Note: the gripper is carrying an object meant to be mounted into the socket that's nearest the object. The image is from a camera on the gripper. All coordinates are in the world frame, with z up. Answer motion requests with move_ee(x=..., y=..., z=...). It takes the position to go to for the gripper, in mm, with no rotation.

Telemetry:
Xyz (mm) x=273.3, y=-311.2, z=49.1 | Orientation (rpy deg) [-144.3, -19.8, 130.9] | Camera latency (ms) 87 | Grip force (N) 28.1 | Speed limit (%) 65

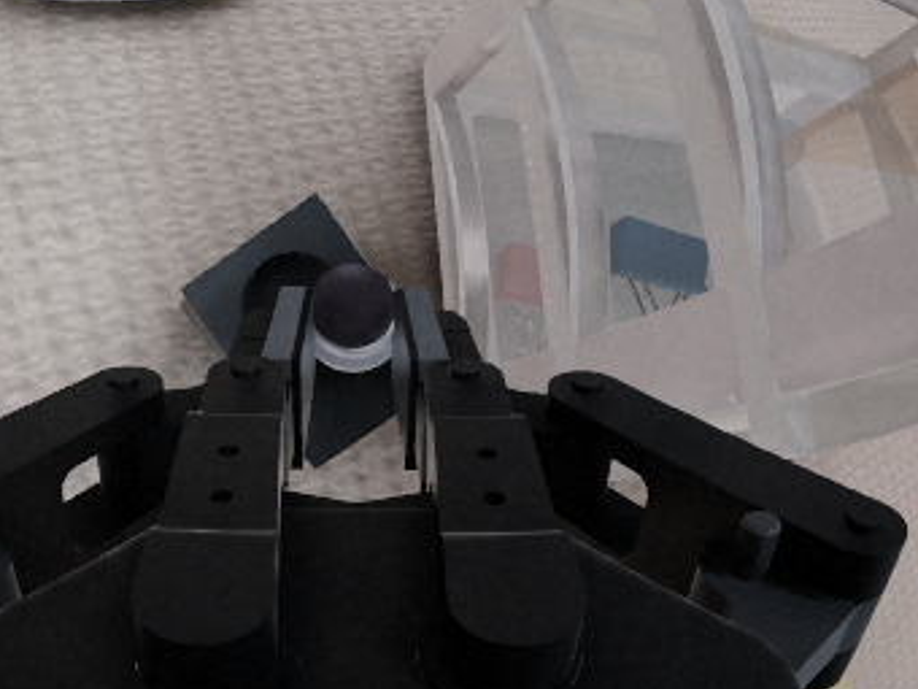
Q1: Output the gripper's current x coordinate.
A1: 273.3 mm
